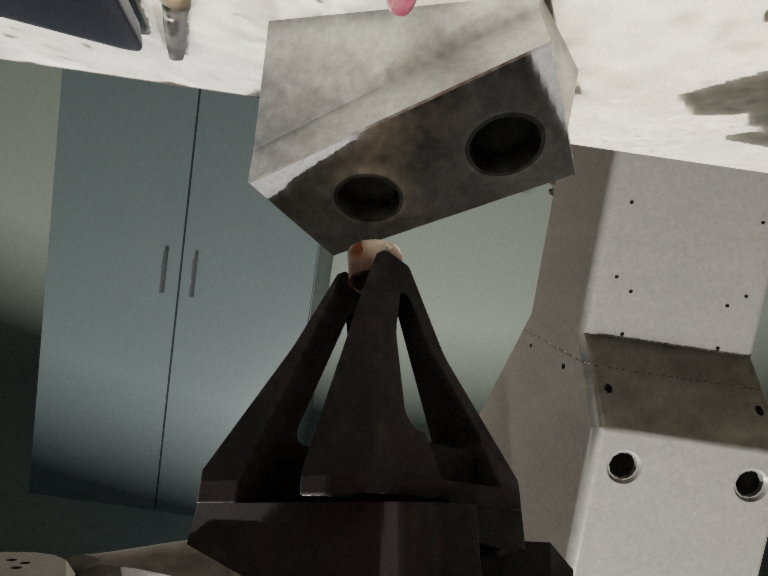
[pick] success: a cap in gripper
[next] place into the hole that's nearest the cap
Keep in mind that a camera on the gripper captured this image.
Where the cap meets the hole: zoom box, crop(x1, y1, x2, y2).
crop(270, 150, 430, 310)
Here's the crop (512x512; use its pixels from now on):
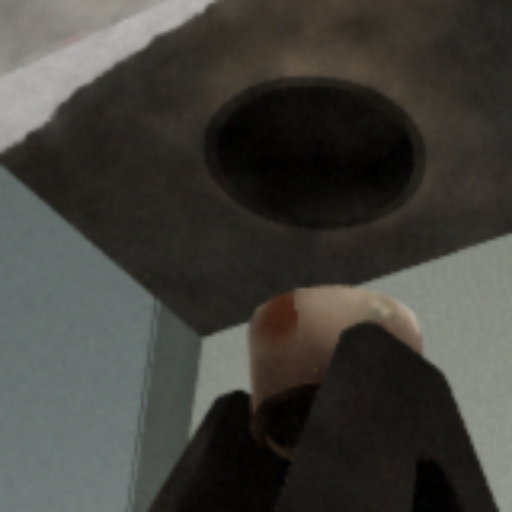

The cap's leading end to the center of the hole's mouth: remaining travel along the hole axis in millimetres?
24 mm

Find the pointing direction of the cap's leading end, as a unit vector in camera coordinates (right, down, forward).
[-0.04, -0.90, 0.43]

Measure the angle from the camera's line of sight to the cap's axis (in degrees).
59.6

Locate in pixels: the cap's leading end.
(334, 330)

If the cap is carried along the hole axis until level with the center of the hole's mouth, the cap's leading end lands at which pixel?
(332, 163)

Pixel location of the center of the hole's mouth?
(316, 158)

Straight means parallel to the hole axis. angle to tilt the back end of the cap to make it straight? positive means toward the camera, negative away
+3.9°
